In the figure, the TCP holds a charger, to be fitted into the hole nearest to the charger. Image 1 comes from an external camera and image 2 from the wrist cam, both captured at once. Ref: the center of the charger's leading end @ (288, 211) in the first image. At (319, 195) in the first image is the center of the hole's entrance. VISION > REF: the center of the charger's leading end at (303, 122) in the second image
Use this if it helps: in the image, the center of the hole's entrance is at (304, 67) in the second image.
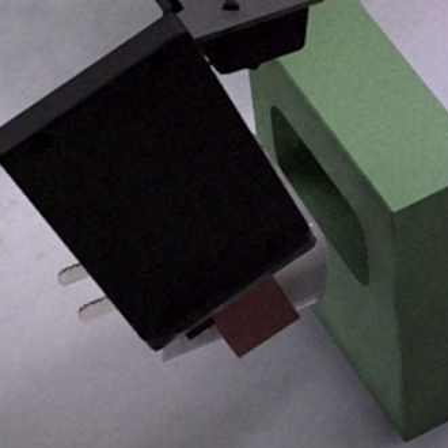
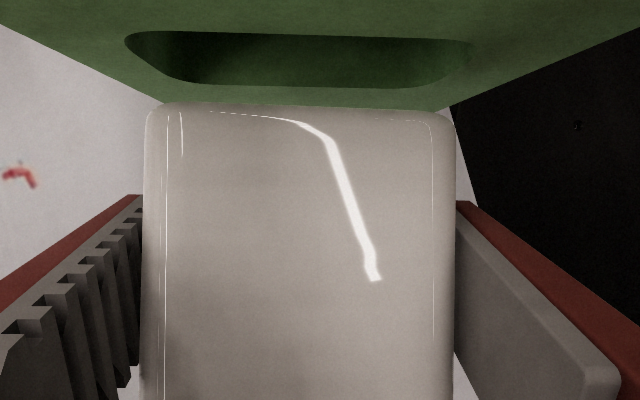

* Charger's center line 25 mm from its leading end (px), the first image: (204, 245)
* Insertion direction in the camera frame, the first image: [0.89, -0.42, 0.15]
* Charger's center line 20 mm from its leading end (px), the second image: (301, 238)
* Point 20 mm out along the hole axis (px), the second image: (303, 185)
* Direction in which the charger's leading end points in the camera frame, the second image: [0.02, -1.00, 0.02]
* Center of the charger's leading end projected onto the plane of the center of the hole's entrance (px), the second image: (303, 68)
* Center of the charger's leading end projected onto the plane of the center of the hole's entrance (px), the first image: (319, 197)

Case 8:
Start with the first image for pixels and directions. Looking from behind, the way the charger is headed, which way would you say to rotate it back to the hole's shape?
Counterclockwise.

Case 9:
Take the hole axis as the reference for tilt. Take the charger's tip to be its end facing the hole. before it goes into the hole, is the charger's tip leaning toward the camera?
no

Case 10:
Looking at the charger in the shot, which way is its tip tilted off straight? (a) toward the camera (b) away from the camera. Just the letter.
b

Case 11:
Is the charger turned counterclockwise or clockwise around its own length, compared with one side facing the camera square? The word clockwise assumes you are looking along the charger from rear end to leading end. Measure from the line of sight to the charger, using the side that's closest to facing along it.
Counterclockwise
